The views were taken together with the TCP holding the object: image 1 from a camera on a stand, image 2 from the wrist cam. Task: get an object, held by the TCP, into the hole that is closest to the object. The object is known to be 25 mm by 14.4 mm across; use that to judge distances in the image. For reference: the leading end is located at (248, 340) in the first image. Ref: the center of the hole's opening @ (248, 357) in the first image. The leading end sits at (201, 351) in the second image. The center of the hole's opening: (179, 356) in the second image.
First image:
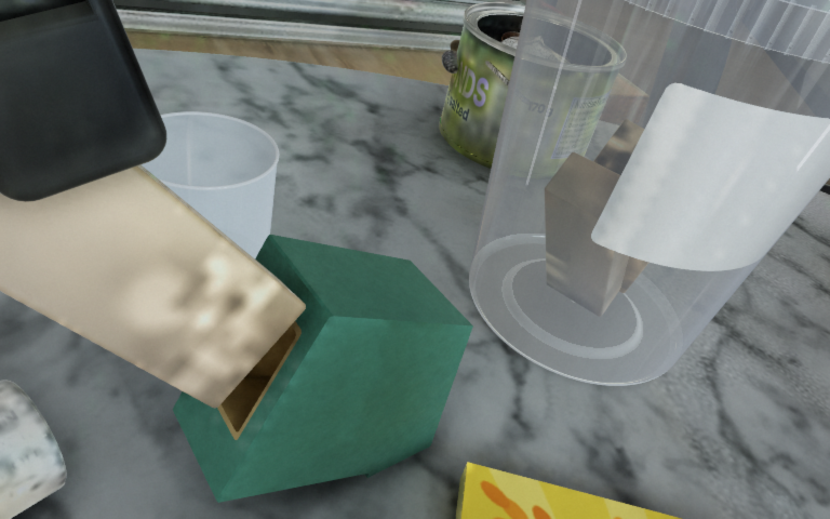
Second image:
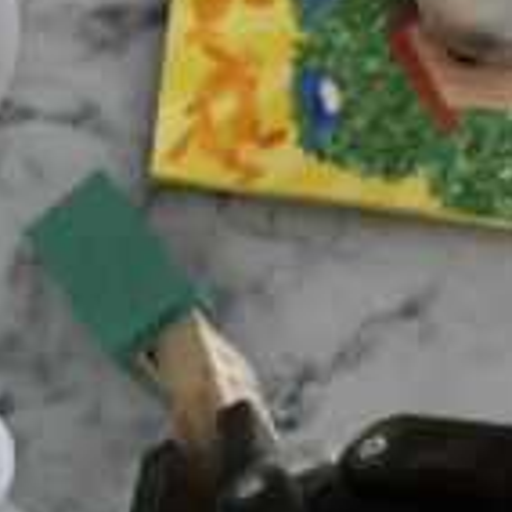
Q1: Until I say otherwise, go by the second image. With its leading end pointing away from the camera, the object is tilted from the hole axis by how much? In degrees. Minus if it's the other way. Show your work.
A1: If it were straight, the object would be seen about 63° from end-on
It's seen about 40° from end-on
Its tail end leans 63 - 40 = 23° closer to the camera, so its leading end points farther from the camera
Answer: 23

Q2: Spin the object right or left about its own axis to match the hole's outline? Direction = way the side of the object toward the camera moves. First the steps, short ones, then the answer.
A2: Across its leading end, its midline runs from (179, 367) to (223, 334)
Matched to the hole, that would run from (176, 364) to (225, 337)
So it's rolled about 11° left
Answer: Right

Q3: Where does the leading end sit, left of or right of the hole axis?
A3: Right

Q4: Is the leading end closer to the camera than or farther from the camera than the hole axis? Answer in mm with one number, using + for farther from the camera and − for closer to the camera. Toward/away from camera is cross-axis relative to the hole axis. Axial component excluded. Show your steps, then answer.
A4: The second image: leading end at (201, 351), hole at (179, 356)
The first image: leading end at (248, 340), hole at (248, 357)
Let g be the gap along the axis, d the offset away from the second image's camera, and s the offset to the right in the second image
s ≈ 5.4 mm
In the second image it looks 2.3 mm out along the axis: 0.88 g + 0.47 d - 0.01 s = 2.3
In the first image it looks -3.3 mm across the axis (down is positive): 0.73 d + 0.68 s = -3.3
Solving: g = 7.8 mm, d = -9.6 mm
Answer: -9.6

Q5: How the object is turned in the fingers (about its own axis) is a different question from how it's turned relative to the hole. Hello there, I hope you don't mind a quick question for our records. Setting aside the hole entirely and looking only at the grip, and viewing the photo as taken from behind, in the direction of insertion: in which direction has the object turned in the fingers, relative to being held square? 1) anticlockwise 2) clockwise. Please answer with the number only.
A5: 1

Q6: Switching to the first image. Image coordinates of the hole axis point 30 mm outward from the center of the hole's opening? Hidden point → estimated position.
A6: (105, 357)

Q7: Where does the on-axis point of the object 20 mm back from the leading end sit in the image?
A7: (170, 286)

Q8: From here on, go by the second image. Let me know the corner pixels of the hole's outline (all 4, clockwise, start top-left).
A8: (137, 356), (189, 316), (217, 355), (170, 391)

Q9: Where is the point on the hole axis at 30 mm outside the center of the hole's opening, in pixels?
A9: (240, 439)

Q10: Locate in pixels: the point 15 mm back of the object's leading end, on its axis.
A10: (213, 389)

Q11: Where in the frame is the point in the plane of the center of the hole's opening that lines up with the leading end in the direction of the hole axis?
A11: (185, 330)

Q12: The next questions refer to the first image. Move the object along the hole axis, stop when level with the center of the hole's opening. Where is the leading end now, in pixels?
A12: (280, 341)
